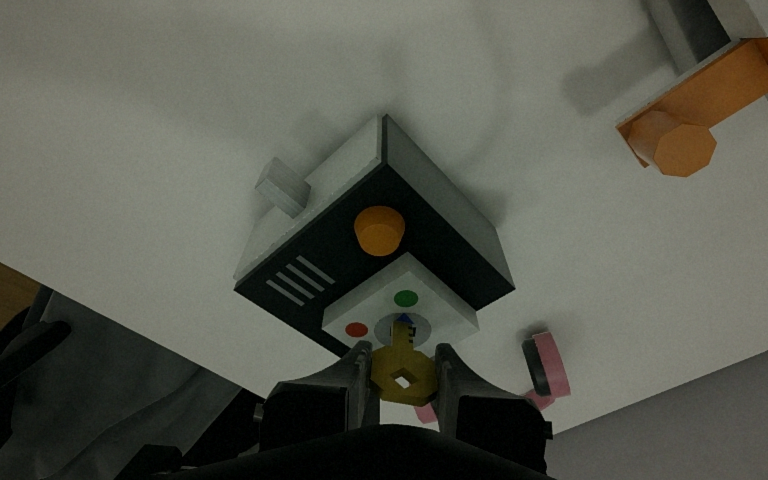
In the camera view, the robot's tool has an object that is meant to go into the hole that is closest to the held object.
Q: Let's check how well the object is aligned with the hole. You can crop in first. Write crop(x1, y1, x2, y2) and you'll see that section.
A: crop(330, 290, 460, 420)
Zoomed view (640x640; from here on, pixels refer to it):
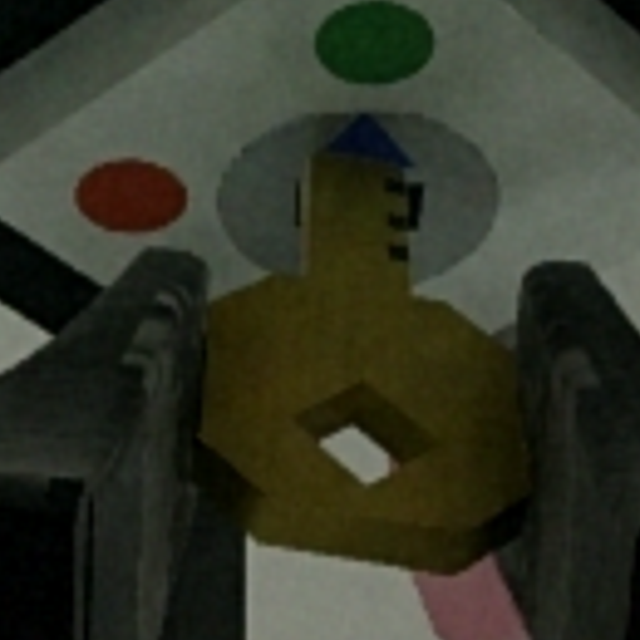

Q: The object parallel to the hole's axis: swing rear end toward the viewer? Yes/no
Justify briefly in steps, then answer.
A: If it were straight, the object would be seen about 49° from end-on
It's seen about 33° from end-on
Its rear end leans 49 - 33 = 16° toward the viewer, so its leading end points away from the viewer
Final answer: No

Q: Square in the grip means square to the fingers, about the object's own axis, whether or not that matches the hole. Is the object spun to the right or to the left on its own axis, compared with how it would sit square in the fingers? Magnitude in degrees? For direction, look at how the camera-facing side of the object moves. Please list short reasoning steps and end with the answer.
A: Across its leading end, its midline runs from [310, 154] to [395, 169]
Square in the fingers, that would run from [309, 160] to [396, 164]
So it's rolled about 9° to the right
Final answer: 9° right

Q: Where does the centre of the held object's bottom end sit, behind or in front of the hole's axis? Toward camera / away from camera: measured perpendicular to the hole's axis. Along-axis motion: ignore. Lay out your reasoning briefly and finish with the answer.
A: Leading end at [352, 162], hole at [358, 205]
Gap along the axis ≈ 1.1 mm
Pushed straight in, it lands at [352, 154]
Its miss has a component of 51.9 px toward the viewer
Scale that way ≈ 6.37 px/mm
Offset = 51.9 / 6.37 = 8.1 mm
Final answer: In front

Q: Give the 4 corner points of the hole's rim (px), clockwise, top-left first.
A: [302, 185], [417, 187], [413, 225], [300, 223]

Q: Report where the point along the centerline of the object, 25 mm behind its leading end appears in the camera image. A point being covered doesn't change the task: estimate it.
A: [356, 313]

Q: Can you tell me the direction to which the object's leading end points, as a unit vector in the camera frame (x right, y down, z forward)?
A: [0.02, -0.38, 0.92]

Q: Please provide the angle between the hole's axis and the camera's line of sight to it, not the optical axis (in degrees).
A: 50

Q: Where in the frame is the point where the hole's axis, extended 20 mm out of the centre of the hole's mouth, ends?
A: [364, 364]

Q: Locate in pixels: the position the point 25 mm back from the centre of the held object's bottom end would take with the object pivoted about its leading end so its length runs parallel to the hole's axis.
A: [360, 366]

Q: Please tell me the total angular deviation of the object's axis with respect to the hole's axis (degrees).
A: 16
